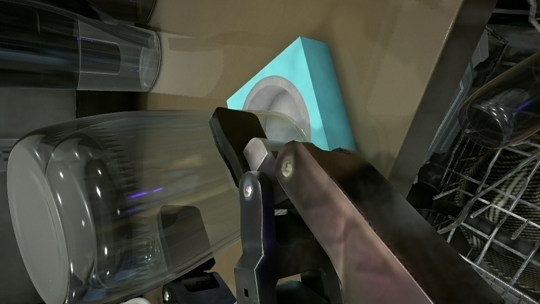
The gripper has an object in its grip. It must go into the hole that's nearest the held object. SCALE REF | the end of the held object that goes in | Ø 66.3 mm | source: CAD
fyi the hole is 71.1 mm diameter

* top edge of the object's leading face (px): x=266, y=111
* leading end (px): x=271, y=160
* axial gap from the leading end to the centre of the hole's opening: 15.5 mm
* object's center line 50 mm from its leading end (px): x=216, y=175
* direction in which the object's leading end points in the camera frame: [0.58, -0.14, 0.80]
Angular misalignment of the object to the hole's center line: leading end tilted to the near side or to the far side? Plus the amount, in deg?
far side, 16°
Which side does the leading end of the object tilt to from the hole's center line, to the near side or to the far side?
far side
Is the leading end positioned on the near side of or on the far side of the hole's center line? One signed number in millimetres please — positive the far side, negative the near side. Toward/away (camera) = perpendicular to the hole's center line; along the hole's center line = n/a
-20.6
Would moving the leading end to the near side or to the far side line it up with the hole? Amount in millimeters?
far side, 20.6 mm
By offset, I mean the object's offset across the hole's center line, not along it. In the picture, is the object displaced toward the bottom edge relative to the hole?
Yes
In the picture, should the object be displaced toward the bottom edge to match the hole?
No
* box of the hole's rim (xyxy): [243, 85, 303, 181]
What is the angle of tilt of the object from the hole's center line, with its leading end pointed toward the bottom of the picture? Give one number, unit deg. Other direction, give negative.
-5
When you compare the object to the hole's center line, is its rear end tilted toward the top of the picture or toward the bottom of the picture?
down
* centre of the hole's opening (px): x=269, y=133
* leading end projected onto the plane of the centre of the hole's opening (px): x=289, y=158
